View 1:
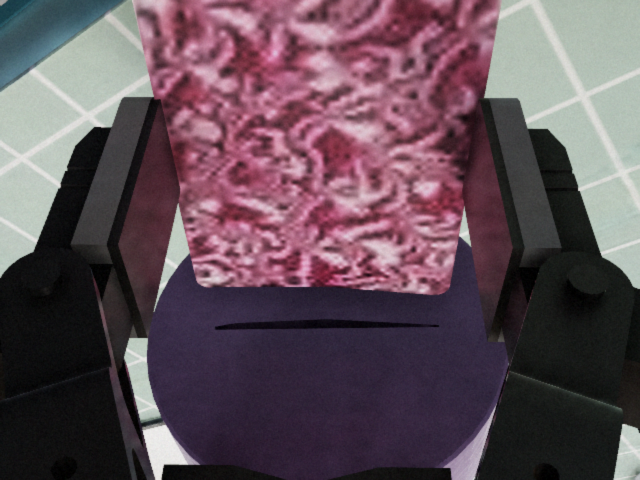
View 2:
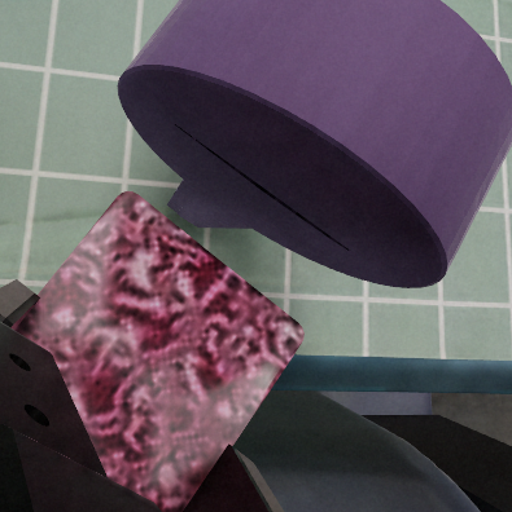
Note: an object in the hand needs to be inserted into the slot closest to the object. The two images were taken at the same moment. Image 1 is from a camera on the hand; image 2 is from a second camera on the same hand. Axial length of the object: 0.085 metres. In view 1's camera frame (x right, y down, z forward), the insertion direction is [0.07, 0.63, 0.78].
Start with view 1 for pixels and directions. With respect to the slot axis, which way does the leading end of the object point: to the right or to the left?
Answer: left
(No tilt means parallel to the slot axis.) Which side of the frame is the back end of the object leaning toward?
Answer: Right
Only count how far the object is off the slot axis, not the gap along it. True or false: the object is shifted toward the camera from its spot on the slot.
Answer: True
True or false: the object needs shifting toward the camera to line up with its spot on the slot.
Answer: False
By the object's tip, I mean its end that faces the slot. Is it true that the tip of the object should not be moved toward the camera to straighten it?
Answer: Yes
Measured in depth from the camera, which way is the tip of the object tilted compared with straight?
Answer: Toward the camera
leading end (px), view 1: (322, 289)
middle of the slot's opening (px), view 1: (325, 323)
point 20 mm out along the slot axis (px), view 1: (319, 277)
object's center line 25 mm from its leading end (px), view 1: (321, 209)
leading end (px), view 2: (218, 258)
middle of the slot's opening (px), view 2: (262, 189)
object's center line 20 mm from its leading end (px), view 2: (166, 328)
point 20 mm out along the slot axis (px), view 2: (220, 254)
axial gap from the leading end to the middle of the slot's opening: 21.8 mm
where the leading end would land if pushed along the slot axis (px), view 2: (266, 184)
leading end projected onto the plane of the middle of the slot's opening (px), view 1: (328, 339)
